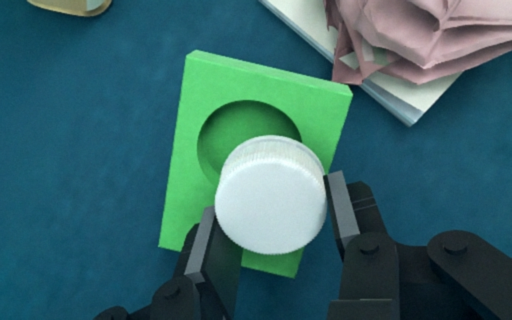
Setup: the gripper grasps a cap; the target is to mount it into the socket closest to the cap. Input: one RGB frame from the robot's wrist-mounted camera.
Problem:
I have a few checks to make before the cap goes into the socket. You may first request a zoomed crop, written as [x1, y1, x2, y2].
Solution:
[120, 50, 390, 320]
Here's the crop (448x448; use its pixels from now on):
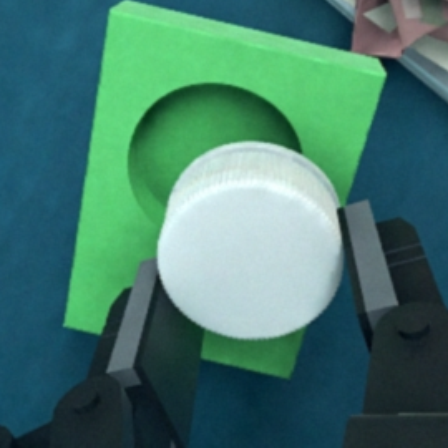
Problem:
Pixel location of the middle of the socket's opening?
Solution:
(214, 169)
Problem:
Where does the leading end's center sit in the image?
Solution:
(253, 222)
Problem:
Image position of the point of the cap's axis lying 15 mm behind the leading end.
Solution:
(250, 258)
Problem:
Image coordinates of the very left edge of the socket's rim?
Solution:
(126, 153)
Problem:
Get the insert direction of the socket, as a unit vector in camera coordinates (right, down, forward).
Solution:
[0.09, -0.38, 0.92]
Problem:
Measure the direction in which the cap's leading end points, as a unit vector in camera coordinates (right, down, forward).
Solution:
[0.08, -0.42, 0.91]
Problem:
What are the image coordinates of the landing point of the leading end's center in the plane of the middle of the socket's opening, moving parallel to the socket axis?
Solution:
(254, 211)
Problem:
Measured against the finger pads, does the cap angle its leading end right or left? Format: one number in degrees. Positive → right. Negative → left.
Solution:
0
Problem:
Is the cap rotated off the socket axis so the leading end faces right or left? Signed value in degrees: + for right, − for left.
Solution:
-1
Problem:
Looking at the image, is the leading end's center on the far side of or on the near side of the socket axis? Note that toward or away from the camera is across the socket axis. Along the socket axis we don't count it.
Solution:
Far side
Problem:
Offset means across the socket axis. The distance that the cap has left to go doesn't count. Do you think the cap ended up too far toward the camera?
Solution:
No
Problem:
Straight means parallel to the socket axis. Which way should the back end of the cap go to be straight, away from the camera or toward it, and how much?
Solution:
Toward the camera, 2 degrees.
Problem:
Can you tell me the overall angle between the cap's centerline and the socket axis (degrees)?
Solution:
2°
